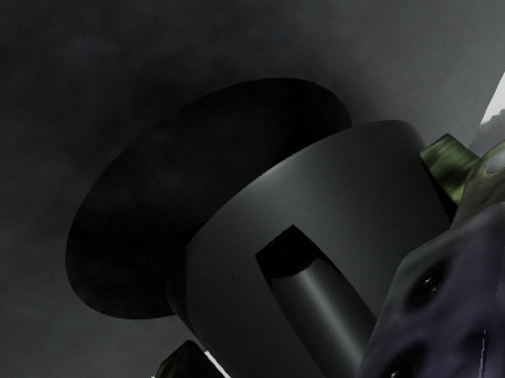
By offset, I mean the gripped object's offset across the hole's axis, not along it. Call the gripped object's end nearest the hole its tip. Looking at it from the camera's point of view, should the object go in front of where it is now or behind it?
front

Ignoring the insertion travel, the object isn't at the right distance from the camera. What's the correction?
Bring it closer to the camera.

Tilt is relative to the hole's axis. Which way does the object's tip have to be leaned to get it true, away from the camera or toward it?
Away

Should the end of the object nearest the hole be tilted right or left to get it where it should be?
left

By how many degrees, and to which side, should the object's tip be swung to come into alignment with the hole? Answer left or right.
4 degrees, left

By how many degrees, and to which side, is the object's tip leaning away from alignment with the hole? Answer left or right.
4 degrees, right

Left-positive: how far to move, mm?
10.8 mm

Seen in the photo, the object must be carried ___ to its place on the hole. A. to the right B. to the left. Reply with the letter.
B

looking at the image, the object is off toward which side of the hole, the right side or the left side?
the right side
